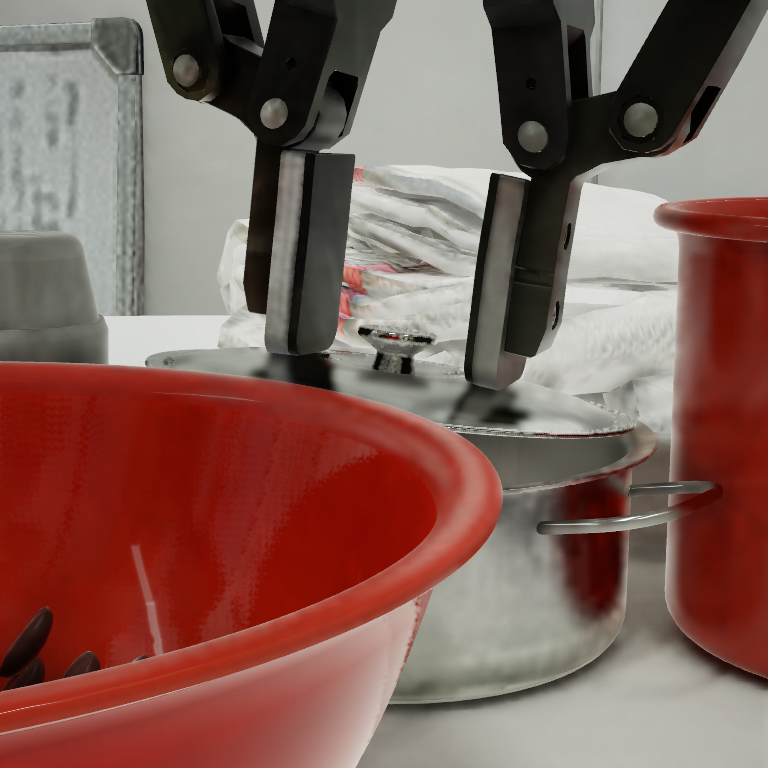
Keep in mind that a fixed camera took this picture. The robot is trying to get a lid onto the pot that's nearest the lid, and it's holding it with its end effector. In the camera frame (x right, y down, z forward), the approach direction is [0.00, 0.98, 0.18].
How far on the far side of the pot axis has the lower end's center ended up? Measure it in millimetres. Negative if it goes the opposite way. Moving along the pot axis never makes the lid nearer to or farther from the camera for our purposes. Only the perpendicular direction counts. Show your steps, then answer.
Lower end at (390, 391), pot at (394, 431)
Gap along the axis ≈ 7.2 mm
Pushed straight on, it lands at (390, 428)
Its miss has a component of 2.6 px away from the camera
Scale that way ≈ 1.08 px/mm
Offset = 2.6 / 1.08 = 2.4 mm
Final answer: 2.4
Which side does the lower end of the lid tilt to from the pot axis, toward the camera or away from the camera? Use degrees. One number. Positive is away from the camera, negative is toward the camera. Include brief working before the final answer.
If it were straight, the lid would be seen about 80° from end-on
It's seen about 83° from end-on
Its upper end leans 83 - 80 = 3° away from the camera, so its lower end points toward the camera
Final answer: -3
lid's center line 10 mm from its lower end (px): (397, 339)
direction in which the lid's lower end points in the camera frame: [-0.13, 0.99, 0.11]
